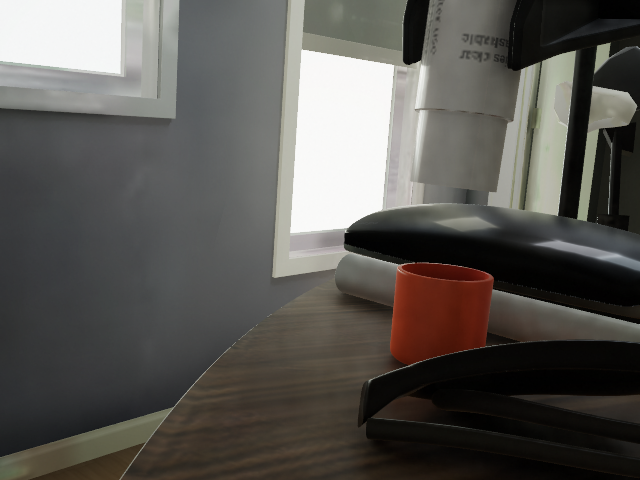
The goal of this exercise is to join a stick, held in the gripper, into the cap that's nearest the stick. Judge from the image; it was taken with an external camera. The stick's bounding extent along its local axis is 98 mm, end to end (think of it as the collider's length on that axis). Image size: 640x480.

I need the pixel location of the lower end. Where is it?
(452, 186)
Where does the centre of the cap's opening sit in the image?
(445, 271)
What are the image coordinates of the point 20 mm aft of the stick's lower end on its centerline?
(463, 113)
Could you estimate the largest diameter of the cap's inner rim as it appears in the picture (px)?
88
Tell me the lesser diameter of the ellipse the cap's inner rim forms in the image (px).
15
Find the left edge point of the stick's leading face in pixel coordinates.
(409, 181)
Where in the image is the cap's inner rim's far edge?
(445, 264)
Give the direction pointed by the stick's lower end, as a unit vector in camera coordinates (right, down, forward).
[-0.12, 0.99, 0.11]
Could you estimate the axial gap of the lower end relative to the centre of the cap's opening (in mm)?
23.6
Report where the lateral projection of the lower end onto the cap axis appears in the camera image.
(454, 186)
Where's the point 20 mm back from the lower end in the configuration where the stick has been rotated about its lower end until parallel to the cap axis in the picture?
(460, 112)
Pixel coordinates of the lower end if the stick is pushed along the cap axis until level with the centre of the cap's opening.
(443, 271)
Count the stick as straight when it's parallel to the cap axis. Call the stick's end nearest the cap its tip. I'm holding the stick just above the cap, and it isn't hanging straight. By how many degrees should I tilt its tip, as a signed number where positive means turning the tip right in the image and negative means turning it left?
2.2°
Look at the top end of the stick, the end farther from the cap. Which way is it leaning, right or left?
Right
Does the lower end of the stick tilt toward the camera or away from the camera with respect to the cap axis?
toward
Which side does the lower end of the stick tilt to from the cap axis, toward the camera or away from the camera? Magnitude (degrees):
2.0 degrees toward
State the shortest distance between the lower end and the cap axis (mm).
0.4
